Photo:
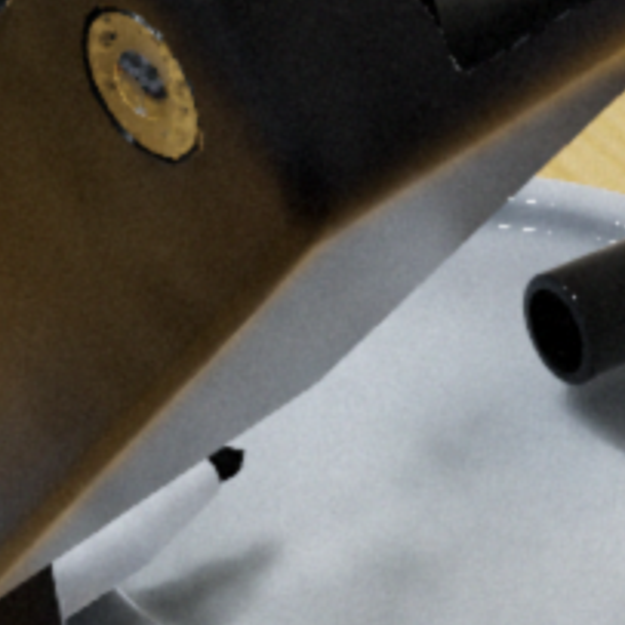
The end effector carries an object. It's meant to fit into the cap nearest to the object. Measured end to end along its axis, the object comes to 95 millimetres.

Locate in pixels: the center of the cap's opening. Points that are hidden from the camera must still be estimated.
x=556, y=331
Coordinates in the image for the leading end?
x=245, y=450
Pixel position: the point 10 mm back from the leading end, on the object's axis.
x=143, y=512
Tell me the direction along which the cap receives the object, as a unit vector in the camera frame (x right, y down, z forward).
[0.76, -0.31, 0.57]
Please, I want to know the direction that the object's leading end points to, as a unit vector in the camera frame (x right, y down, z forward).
[0.61, -0.38, 0.69]
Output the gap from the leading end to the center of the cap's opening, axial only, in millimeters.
27.8
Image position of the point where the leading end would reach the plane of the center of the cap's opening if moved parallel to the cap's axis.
x=540, y=326
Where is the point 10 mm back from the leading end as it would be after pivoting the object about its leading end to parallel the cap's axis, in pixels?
x=127, y=500
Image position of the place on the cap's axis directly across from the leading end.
x=260, y=456
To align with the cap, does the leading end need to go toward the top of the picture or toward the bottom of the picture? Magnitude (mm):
0.9 mm down
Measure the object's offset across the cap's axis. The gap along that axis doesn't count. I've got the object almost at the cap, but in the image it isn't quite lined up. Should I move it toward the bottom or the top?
bottom
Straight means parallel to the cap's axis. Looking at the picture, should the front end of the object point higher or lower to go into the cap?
lower
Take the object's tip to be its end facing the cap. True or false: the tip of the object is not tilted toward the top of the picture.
False
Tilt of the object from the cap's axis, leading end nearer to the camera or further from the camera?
further
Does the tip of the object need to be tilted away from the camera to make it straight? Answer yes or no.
no
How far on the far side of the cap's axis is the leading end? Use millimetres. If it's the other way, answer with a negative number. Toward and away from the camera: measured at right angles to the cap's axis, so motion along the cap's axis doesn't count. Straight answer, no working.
2.2
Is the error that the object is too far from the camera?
Yes
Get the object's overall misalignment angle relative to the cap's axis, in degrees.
12
